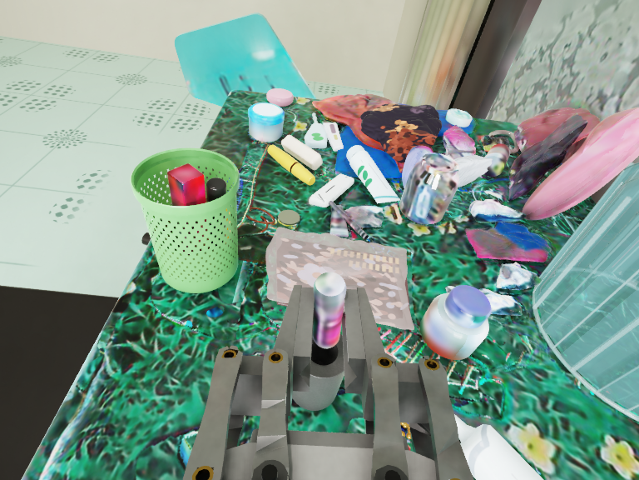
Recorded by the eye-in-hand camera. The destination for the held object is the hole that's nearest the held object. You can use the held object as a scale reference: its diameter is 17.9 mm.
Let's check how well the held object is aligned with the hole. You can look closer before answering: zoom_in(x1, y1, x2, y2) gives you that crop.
zoom_in(270, 240, 410, 380)
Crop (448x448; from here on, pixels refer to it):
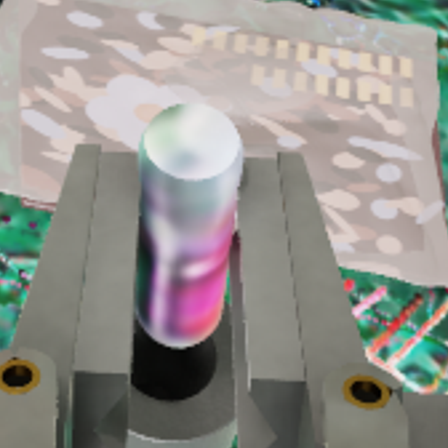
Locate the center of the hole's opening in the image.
(167, 353)
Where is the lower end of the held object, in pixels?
(178, 311)
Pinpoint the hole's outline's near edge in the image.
(155, 399)
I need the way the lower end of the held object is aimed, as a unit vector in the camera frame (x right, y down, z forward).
[-0.03, 0.69, 0.72]
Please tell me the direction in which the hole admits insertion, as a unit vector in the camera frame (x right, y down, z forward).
[-0.13, 0.71, 0.69]
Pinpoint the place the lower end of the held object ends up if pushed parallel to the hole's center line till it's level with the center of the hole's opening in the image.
(166, 355)
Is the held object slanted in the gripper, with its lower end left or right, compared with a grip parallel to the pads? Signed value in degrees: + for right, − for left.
0
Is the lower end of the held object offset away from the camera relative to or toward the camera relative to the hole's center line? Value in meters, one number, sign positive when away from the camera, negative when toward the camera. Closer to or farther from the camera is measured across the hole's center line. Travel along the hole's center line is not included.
-0.0005
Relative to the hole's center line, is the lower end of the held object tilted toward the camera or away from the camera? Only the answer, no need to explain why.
away
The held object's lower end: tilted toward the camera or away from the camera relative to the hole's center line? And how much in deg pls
away, 4°
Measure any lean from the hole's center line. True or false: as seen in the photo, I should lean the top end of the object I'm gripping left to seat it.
False
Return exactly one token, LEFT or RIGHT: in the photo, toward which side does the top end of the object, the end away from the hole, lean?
LEFT
